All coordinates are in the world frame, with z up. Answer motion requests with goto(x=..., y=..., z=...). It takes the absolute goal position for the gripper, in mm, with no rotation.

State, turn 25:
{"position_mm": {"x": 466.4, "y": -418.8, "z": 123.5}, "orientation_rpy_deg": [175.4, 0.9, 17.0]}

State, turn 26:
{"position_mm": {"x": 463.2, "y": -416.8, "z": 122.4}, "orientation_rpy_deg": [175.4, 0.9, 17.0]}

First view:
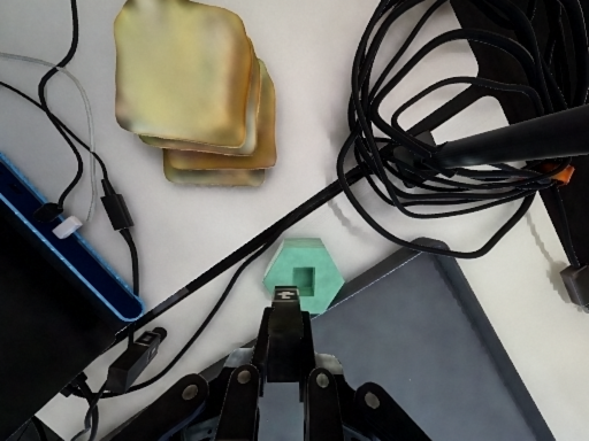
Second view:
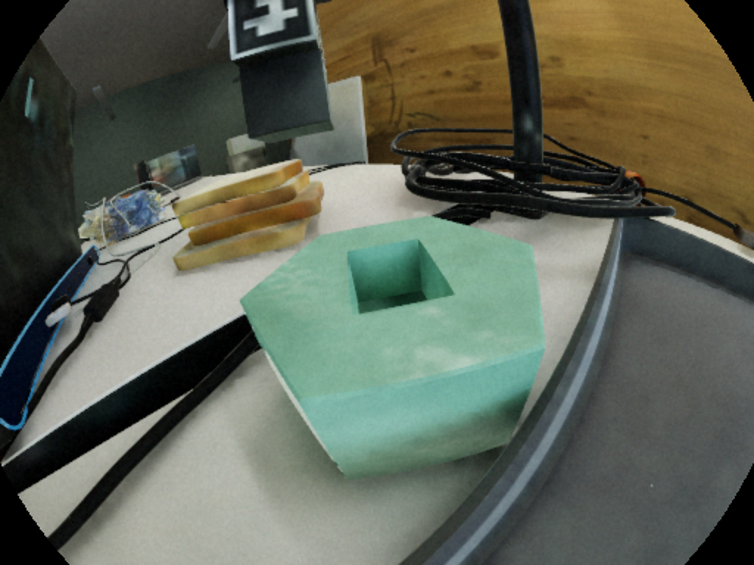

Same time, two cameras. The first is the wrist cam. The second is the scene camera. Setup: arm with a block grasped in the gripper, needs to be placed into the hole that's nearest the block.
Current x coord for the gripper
463.2 mm
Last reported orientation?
[175.4, 0.9, 17.0]
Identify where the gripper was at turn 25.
{"x": 466.4, "y": -418.8, "z": 123.5}
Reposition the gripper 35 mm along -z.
goto(x=463.2, y=-416.8, z=87.4)
